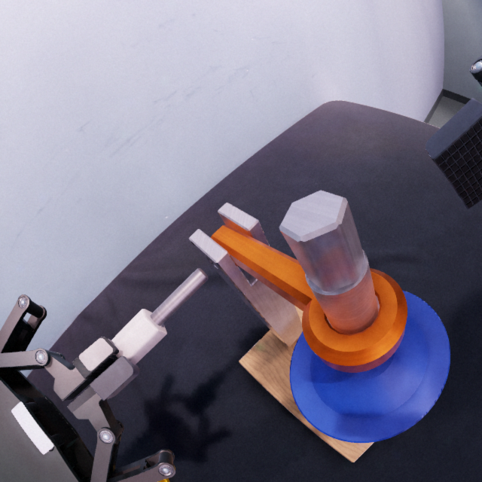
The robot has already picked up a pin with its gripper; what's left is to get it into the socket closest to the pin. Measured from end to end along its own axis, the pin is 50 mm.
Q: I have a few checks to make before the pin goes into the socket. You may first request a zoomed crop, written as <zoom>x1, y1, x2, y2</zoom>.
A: <zoom>140, 220, 240, 320</zoom>
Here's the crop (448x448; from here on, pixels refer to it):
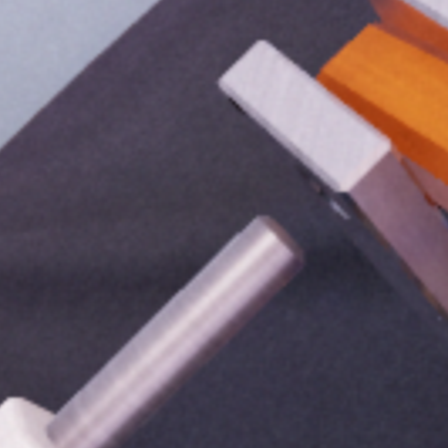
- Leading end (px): (287, 234)
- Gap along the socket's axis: 0.5 cm
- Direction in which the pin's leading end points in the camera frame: [0.69, -0.69, 0.21]
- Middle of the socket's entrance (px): (322, 190)
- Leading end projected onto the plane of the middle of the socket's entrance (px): (328, 193)
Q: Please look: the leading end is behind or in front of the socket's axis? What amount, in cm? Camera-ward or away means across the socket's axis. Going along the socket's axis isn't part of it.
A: Hard to tell from this view: somewhere between 0.7 cm in front and 1.5 cm behind. I'd look again from closer, or from another side.
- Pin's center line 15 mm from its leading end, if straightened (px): (168, 351)
